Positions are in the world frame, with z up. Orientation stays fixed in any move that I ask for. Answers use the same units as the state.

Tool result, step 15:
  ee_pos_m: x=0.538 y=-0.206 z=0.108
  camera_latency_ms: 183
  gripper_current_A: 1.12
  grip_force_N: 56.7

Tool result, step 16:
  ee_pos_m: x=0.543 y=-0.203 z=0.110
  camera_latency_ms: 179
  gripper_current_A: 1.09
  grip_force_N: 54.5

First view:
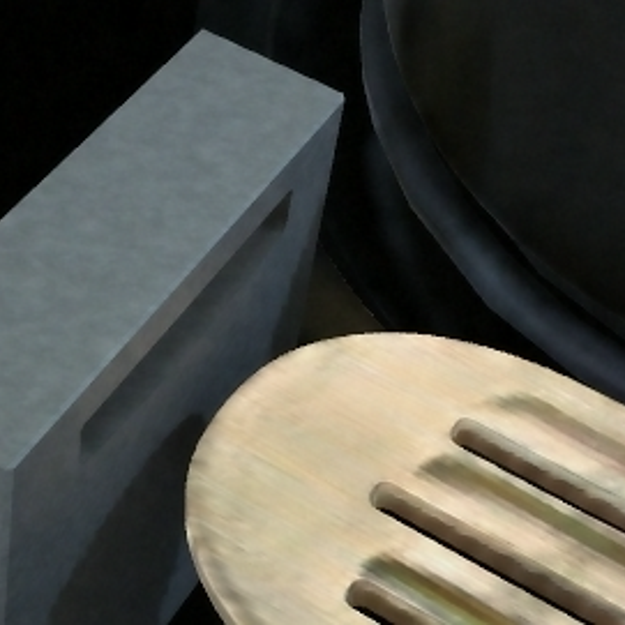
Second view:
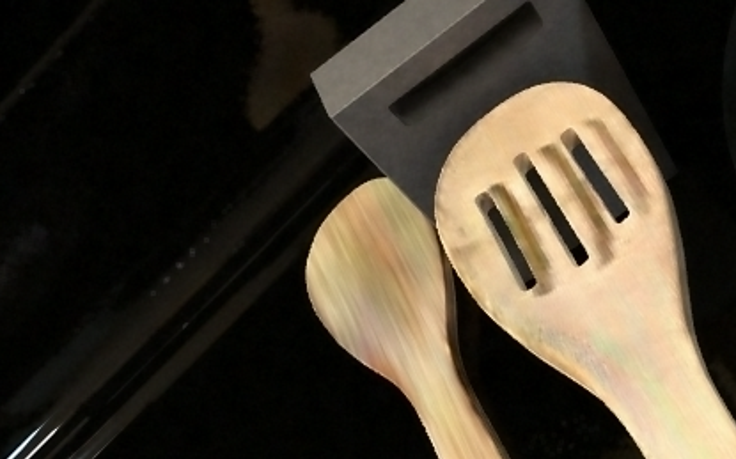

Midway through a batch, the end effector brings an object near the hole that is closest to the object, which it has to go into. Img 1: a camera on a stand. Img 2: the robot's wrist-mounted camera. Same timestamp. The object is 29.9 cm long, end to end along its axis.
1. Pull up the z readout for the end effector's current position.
0.110 m
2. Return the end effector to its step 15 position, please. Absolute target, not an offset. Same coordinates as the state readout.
x=0.538 y=-0.206 z=0.108
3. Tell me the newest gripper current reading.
1.09 A
